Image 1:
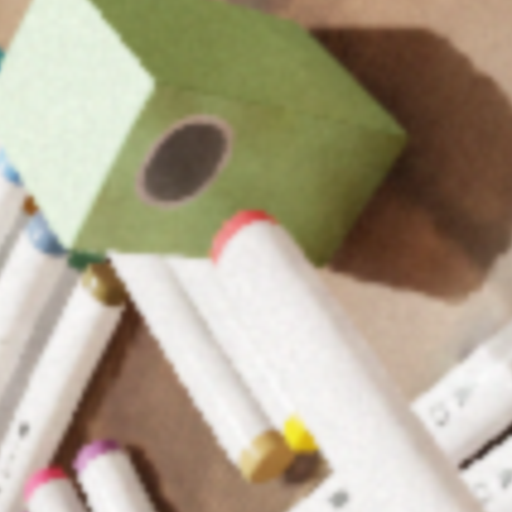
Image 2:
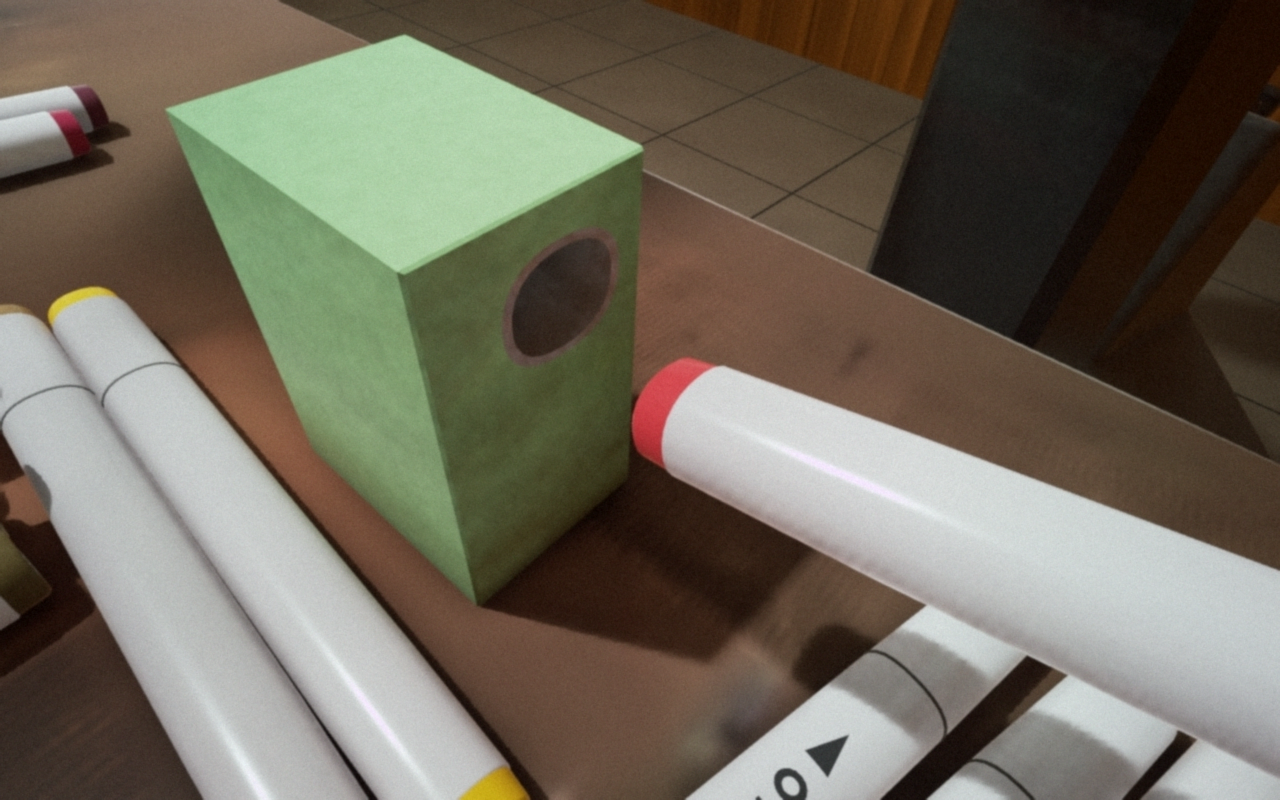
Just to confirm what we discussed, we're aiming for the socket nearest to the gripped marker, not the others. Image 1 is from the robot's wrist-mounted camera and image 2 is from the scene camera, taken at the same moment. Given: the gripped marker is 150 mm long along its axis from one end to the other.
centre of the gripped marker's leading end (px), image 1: [242, 239]
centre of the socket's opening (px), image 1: [184, 162]
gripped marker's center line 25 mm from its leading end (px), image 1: [292, 315]
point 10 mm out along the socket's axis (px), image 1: [207, 191]
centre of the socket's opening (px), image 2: [564, 298]
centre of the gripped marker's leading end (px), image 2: [664, 405]
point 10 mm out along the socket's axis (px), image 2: [616, 331]
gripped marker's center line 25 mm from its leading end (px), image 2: [841, 482]
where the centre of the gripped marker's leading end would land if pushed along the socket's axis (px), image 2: [550, 330]
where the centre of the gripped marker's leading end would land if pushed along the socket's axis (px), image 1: [193, 176]

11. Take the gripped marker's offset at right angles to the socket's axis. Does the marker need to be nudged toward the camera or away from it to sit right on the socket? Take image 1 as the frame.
Toward it

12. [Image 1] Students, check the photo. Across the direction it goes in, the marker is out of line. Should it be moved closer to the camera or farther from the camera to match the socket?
Closer

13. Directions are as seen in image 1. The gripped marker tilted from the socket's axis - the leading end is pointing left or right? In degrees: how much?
3° right

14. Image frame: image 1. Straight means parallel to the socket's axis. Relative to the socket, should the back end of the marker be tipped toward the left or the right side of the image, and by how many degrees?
Toward the right side, 3 degrees

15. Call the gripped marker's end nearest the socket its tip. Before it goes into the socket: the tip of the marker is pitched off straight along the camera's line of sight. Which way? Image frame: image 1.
Away from the lens
